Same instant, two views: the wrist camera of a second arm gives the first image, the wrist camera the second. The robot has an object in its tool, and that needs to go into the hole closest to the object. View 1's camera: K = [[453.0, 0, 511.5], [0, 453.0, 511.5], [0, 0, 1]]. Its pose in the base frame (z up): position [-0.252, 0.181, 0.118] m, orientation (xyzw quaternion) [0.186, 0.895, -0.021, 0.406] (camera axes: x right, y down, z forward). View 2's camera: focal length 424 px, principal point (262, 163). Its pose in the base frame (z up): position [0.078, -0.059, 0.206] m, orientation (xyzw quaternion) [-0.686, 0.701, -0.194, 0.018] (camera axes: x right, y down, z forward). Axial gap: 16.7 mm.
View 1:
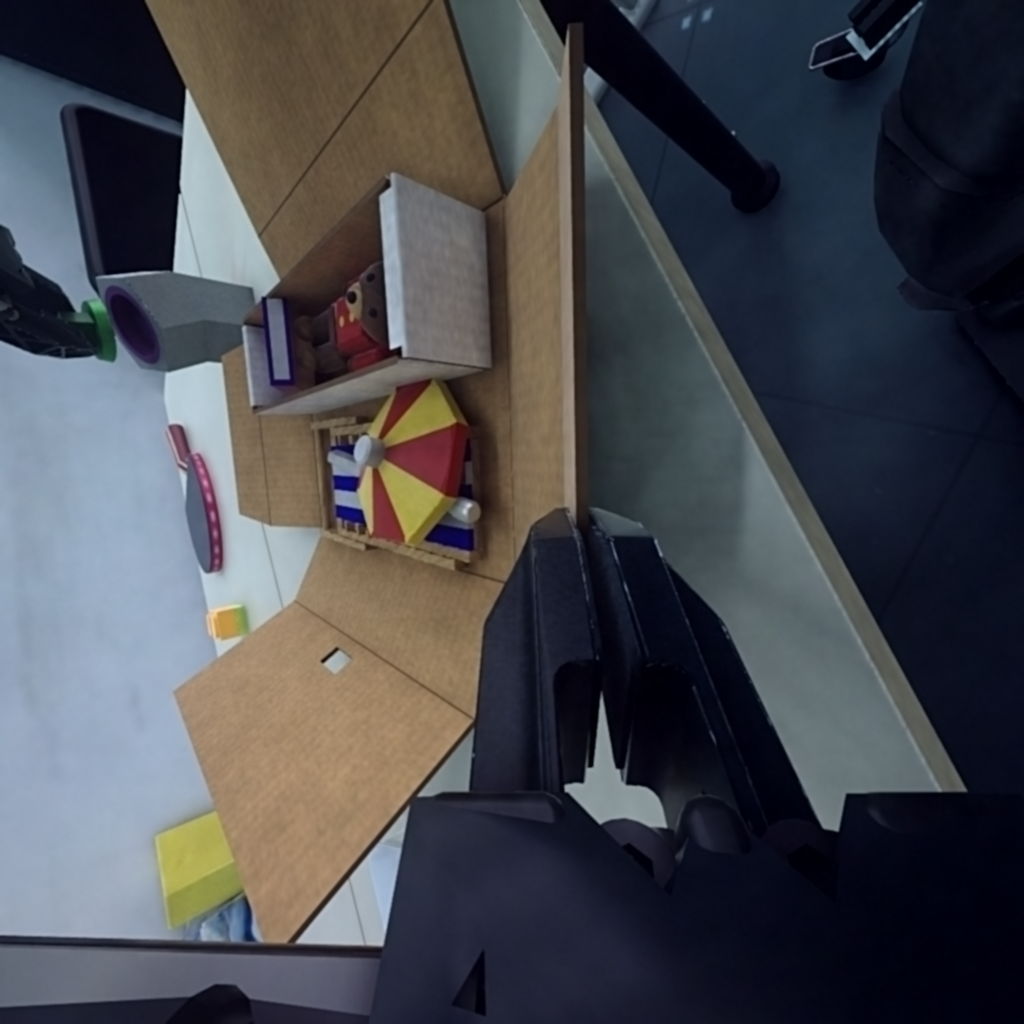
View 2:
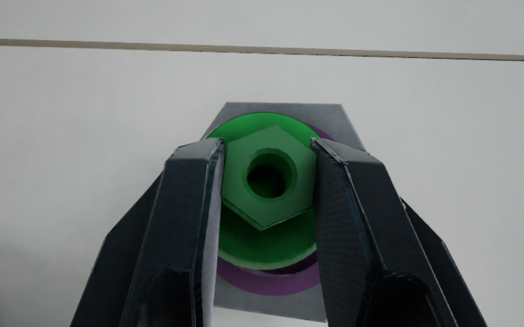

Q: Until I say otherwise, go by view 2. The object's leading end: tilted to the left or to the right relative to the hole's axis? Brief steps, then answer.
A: Leading end at (263, 188)
20 mm back along its center line: (269, 176)
If it were straight, that would be at (242, 176)
The difference has a component of 25.4 px to the right
At about 4.42 px/mm, that's 25.4 / 4.42 = 5.7 mm
Its back end leans asin(5.7 / 20) = 17° that way, so its leading end points to the left
=> left
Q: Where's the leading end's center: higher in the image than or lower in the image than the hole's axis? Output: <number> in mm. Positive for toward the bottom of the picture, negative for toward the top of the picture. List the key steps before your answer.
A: Leading end at (263, 188), hole at (271, 203)
Gap along the axis ≈ 16.7 mm
Pushed straight in, it lands at (275, 196)
Its miss has a component of 7.0 px toward the top of the picture
Scale that way ≈ 3.29 px/mm
Offset = 7.0 / 3.29 = 2.1 mm
=> -2.1
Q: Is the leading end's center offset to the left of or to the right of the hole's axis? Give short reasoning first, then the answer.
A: Leading end at (263, 188), hole at (271, 203)
Gap along the axis ≈ 16.7 mm
Pushed straight in, it lands at (275, 196)
Its miss has a component of 4.1 px to the right
Scale that way ≈ 3.24 px/mm
Offset = 4.1 / 3.24 = 1.3 mm
=> right
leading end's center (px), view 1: (105, 331)
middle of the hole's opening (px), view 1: (132, 326)
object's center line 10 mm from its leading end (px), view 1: (86, 330)
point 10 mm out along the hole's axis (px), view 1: (117, 329)
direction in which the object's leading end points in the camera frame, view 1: [0.59, -0.25, 0.77]
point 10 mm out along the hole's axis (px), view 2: (264, 199)
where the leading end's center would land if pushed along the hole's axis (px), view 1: (130, 326)
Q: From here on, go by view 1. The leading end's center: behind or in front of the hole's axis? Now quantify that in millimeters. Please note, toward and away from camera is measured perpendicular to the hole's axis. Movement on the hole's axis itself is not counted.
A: behind, 2.5 mm
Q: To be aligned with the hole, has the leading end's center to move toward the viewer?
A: yes
